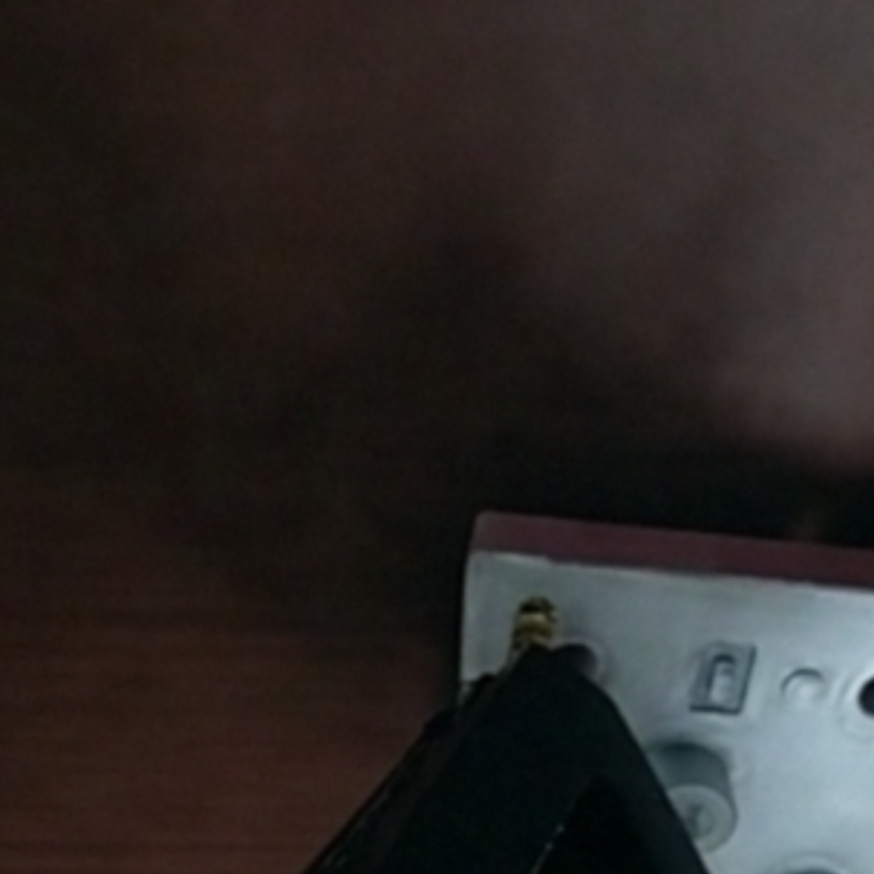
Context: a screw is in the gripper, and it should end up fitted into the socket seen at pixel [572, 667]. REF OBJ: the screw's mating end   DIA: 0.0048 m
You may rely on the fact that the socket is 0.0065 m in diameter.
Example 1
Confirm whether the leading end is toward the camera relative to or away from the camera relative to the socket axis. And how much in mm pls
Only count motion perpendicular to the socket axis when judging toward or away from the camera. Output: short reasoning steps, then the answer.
Leading end at (536, 608), socket at (572, 667)
Gap along the axis ≈ 0.8 mm
Pushed straight in, it lands at (537, 605)
Its miss has a component of 60.3 px toward the camera
Scale that way ≈ 7.1 px/mm
Offset = 60.3 / 7.1 = 8.5 mm
=> 8.5 mm toward
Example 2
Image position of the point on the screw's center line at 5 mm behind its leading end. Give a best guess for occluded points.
(533, 633)
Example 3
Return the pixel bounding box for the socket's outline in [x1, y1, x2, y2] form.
[545, 644, 598, 688]
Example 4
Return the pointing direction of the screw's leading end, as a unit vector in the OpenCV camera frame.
[0.06, -0.59, 0.80]
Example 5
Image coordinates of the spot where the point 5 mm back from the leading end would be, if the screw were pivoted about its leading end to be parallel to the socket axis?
(535, 630)
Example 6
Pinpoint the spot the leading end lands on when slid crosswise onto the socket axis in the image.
(572, 670)
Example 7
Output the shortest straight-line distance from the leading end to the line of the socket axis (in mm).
9.6
